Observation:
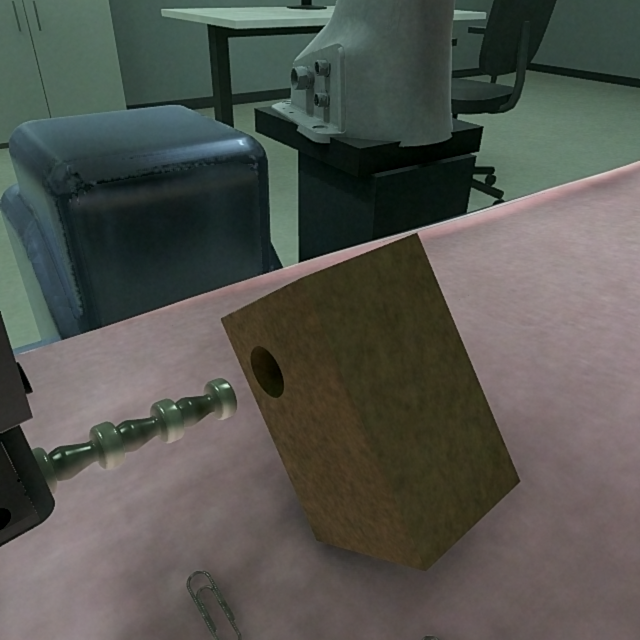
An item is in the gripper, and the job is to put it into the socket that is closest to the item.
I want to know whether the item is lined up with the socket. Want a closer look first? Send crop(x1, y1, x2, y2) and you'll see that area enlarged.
crop(70, 300, 330, 560)
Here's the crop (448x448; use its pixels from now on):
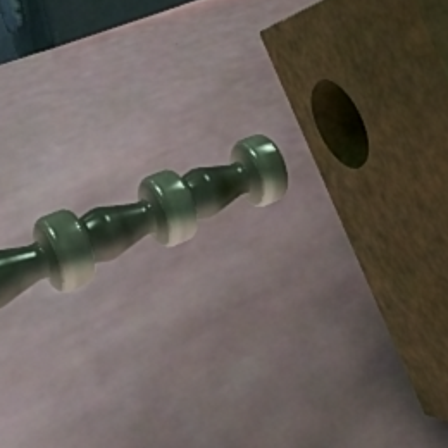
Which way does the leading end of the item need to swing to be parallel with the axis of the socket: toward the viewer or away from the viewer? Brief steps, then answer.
If it were straight, the item would be seen about 68° from end-on
It's seen about 65° from end-on
Its tail end leans 68 - 65 = 3° toward the viewer, so its leading end points away from the viewer
Final answer: toward
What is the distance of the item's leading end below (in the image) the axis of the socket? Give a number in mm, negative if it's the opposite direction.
1.1
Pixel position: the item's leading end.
(272, 164)
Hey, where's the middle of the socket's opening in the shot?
(339, 124)
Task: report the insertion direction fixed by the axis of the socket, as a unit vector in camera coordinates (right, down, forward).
[0.75, -0.35, 0.56]
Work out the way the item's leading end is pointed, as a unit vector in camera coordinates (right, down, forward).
[0.75, -0.26, 0.60]
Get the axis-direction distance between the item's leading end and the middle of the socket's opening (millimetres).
15.7
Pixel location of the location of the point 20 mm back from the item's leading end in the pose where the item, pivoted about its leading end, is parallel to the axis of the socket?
(163, 219)
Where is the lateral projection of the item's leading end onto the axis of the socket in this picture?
(264, 161)
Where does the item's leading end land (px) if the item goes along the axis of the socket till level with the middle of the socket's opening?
(347, 127)
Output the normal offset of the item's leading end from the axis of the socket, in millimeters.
2.5
